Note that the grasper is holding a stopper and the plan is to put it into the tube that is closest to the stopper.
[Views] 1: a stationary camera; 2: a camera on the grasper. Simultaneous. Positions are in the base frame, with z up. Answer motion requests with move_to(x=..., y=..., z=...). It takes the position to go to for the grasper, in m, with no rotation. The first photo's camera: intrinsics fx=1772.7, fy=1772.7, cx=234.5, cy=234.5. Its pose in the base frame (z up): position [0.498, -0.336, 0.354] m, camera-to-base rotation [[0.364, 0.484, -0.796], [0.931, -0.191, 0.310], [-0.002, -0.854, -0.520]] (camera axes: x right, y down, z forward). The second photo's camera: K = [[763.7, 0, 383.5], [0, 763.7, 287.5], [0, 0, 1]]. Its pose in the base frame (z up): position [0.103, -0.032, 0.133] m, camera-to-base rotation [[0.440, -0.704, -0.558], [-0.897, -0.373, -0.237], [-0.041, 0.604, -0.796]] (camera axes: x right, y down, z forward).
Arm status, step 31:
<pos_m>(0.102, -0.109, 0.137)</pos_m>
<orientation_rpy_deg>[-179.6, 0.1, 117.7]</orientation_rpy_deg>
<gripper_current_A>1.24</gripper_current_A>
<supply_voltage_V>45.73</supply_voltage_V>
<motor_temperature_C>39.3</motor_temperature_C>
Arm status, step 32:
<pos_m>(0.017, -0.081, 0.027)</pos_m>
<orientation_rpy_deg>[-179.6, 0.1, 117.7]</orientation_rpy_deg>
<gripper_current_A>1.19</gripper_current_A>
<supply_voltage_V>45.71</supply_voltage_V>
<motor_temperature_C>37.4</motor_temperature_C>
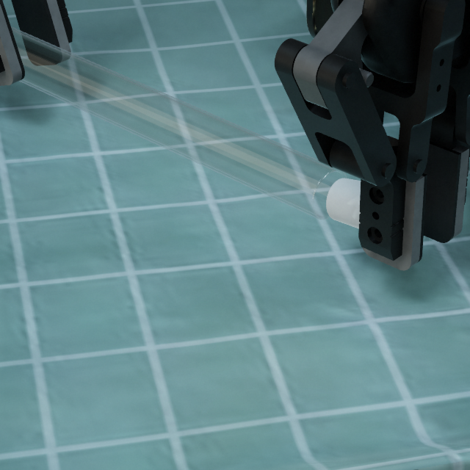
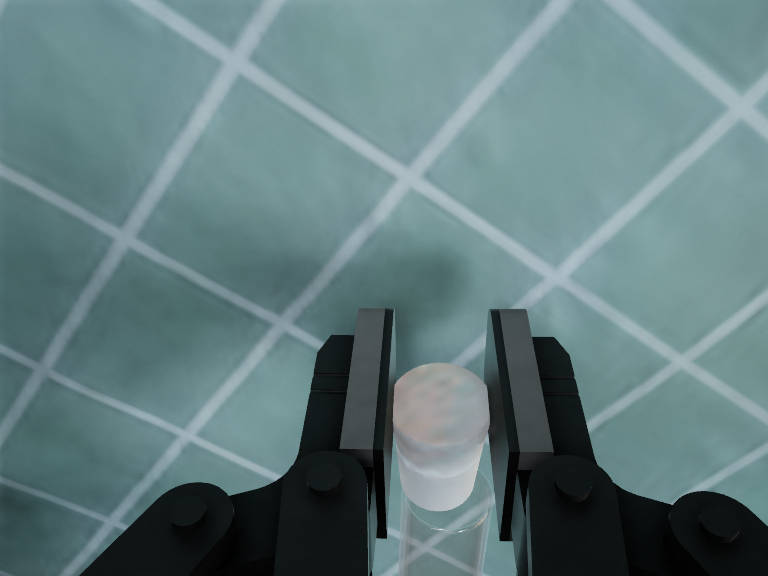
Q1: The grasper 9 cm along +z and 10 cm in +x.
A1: move_to(x=0.117, y=-0.081, z=0.117)
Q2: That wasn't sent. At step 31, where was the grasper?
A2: (0.102, -0.109, 0.137)
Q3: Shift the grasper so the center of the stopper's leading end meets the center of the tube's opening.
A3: move_to(x=0.016, y=-0.084, z=0.029)
